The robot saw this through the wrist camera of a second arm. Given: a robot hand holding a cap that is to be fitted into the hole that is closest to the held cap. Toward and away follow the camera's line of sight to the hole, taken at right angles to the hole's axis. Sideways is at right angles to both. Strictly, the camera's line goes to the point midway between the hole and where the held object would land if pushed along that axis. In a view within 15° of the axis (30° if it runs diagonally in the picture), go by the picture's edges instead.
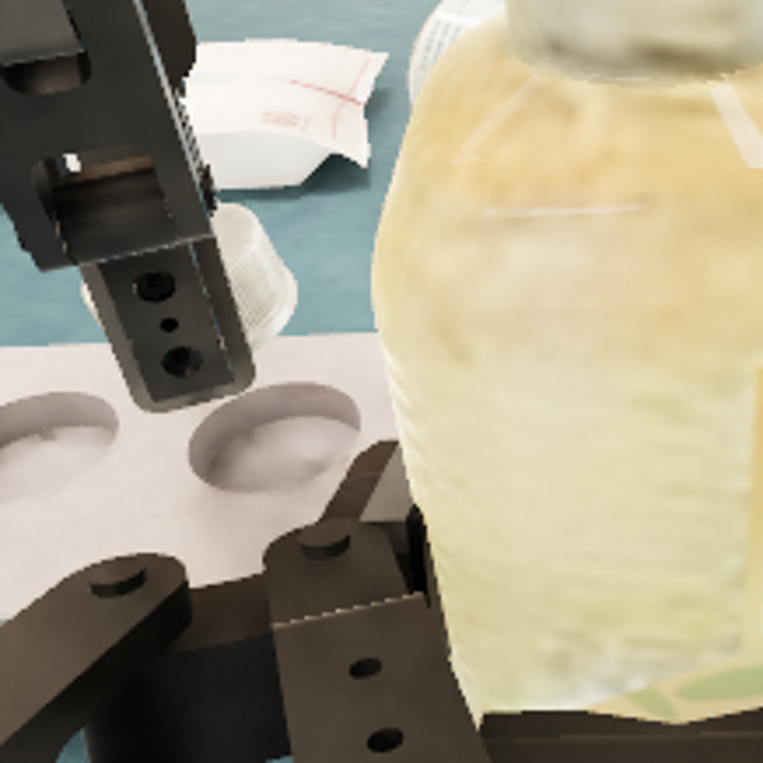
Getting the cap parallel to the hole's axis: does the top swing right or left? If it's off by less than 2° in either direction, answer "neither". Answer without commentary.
right
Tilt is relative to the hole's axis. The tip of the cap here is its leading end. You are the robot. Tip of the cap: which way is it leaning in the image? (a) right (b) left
a
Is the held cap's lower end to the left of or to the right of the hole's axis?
left
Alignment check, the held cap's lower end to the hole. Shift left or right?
right
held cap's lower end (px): (211, 322)
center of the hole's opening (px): (275, 434)
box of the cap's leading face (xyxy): [123, 266, 298, 385]
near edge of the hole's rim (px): (292, 486)
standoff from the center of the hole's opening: 31.9 mm
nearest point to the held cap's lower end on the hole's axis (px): (240, 316)
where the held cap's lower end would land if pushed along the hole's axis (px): (248, 440)
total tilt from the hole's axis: 11°
